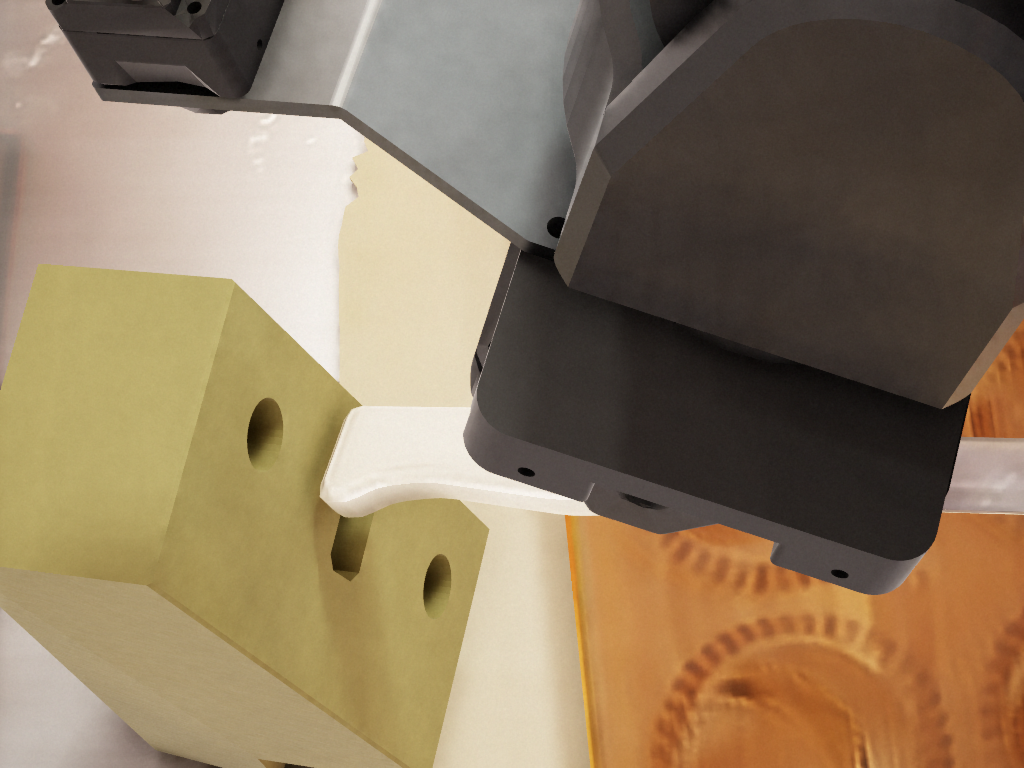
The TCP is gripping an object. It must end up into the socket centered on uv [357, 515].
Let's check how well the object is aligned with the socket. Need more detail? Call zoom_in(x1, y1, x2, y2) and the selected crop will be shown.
zoom_in(130, 250, 570, 690)
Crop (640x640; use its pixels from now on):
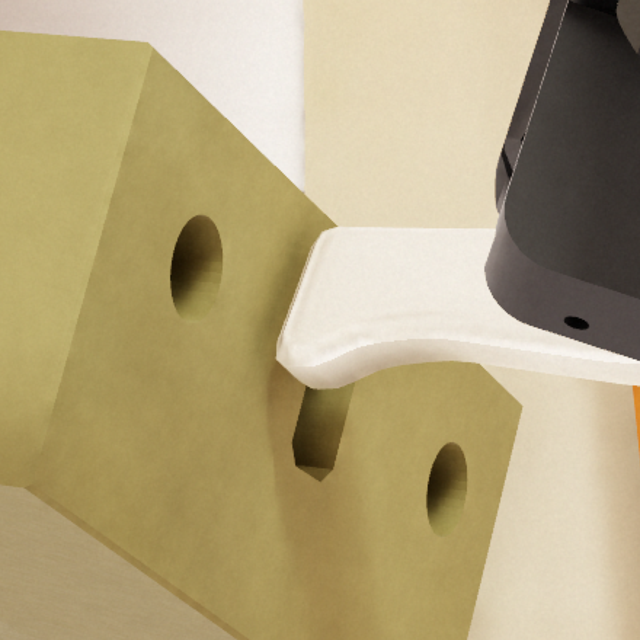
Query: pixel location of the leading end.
(305, 305)
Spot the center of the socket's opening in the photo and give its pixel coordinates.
(330, 386)
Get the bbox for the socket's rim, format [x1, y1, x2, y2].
[292, 293, 367, 480]
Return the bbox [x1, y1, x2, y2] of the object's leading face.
[268, 232, 340, 379]
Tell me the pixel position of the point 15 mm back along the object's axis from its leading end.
(407, 310)
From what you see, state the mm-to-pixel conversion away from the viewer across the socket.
3.4
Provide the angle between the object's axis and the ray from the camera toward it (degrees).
57
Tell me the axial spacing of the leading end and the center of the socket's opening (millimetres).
1.8
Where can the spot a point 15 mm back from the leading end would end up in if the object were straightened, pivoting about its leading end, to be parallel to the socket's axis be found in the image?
(413, 317)
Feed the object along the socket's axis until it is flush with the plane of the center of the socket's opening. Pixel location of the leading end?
(292, 304)
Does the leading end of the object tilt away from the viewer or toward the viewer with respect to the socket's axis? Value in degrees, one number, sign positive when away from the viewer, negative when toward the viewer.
+6
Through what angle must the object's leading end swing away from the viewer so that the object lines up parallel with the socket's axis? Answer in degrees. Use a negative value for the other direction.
-6
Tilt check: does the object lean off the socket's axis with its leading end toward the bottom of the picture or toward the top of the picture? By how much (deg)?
3° down
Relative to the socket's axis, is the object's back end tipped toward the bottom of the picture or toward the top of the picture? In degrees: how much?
3° up
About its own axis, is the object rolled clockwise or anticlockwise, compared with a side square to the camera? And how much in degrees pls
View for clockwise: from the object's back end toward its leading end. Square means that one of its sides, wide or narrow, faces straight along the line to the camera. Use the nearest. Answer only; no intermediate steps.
30° clockwise
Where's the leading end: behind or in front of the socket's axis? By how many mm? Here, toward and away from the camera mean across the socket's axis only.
13.2 mm in front
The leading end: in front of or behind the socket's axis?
In front
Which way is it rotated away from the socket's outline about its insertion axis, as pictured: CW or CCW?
CW
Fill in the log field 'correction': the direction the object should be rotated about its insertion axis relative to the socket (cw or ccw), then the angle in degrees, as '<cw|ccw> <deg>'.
ccw 10
